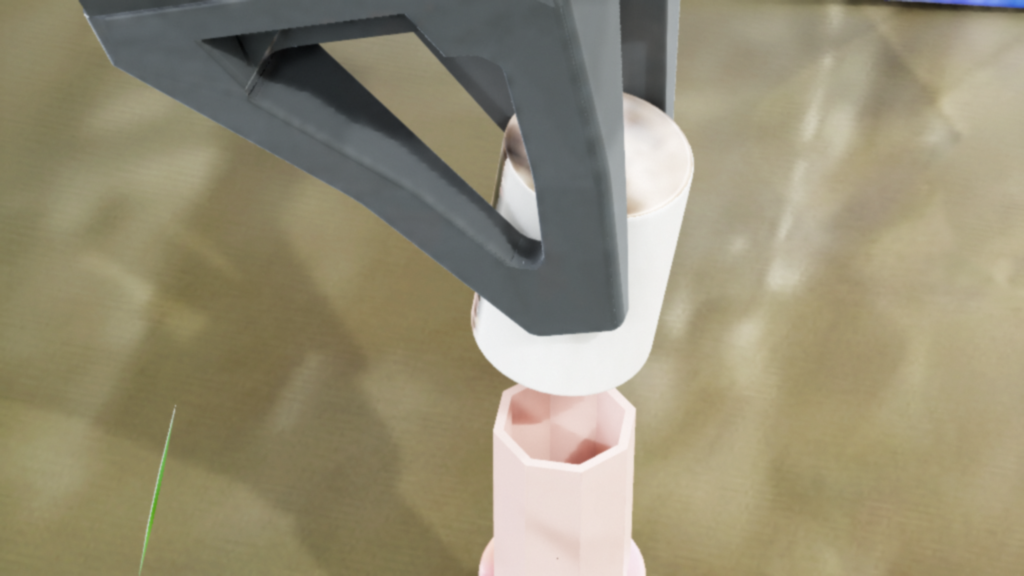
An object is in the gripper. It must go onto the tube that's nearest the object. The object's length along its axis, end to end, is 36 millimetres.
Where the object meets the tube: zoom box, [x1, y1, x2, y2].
[360, 180, 730, 550]
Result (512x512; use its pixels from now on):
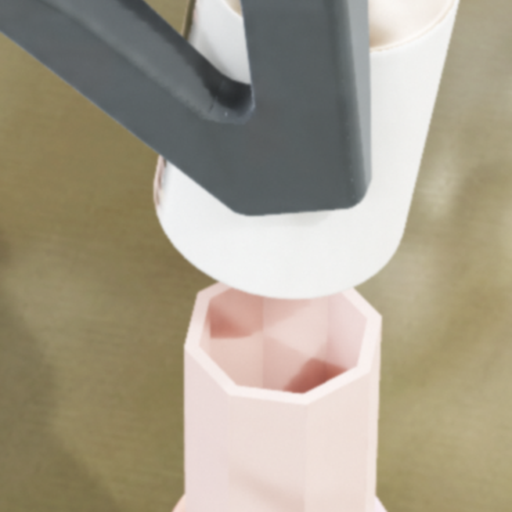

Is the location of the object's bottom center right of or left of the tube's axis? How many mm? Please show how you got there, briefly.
Bottom at [278, 208], tube at [283, 332]
Gap along the axis ≈ 12.5 mm
Pushed straight on, it lands at [277, 292]
Its miss has a component of 6.8 px left
Scale that way ≈ 9.63 px/mm
Offset = 6.8 / 9.63 = 0.7 mm
Final answer: Left, 0.7 mm

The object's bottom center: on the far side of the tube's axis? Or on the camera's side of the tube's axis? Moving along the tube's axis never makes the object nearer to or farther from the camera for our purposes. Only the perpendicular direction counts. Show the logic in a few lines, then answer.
Bottom at [278, 208], tube at [283, 332]
Gap along the axis ≈ 12.5 mm
Pushed straight on, it lands at [277, 292]
Its miss has a component of 39.4 px away from the camera
Scale that way ≈ 6.97 px/mm
Offset = 39.4 / 6.97 = 5.7 mm
Final answer: Far side

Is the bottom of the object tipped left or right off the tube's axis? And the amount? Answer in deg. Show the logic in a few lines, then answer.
Bottom at [278, 208]
10 mm back along its center line: [292, 140]
If it were straight, that would be at [279, 138]
The difference has a component of 13.3 px right
At about 9.91 px/mm, that's 13.3 / 9.91 = 1.3 mm
Its back end leans asin(1.3 / 10) = 7° that way, so its bottom points left
Final answer: Left, 7°

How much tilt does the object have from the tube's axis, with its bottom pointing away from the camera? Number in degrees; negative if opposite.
1

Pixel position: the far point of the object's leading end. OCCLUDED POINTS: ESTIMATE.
[280, 117]

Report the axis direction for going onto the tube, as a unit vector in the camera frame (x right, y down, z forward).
[0.00, 0.72, 0.70]

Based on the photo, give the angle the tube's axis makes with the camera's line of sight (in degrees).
43°
